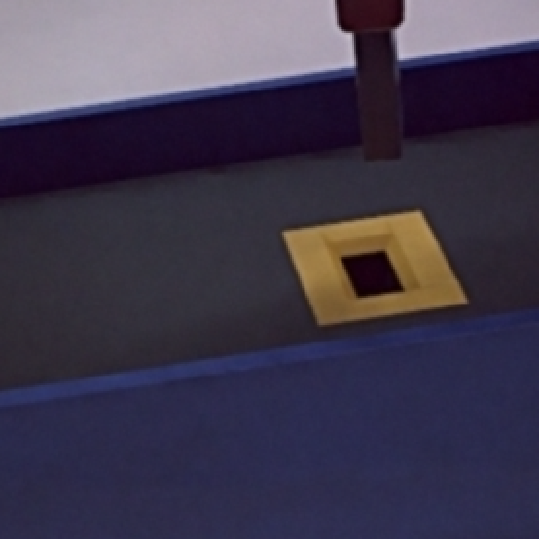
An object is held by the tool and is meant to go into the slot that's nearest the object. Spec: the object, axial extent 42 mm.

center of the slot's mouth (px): (372, 265)
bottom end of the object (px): (383, 141)
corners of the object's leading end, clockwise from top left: (366, 123), (403, 121), (401, 160), (363, 162)
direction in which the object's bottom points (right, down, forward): [0.11, 0.85, 0.51]
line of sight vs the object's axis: 67°
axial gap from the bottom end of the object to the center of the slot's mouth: 16 mm
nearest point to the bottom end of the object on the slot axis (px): (363, 145)
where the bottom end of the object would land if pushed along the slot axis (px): (391, 262)
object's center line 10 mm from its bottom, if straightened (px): (378, 62)
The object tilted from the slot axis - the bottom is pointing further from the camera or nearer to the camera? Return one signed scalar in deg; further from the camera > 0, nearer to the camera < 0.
-1
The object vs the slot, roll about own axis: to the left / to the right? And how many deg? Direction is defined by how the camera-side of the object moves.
13° left
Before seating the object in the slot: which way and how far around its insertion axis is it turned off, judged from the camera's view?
clockwise 13°
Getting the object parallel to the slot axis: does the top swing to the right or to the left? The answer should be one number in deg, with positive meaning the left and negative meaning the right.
-1
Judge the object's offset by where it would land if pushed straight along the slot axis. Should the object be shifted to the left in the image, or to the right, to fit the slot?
It should be shifted to the left.
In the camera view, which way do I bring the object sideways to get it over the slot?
To the left
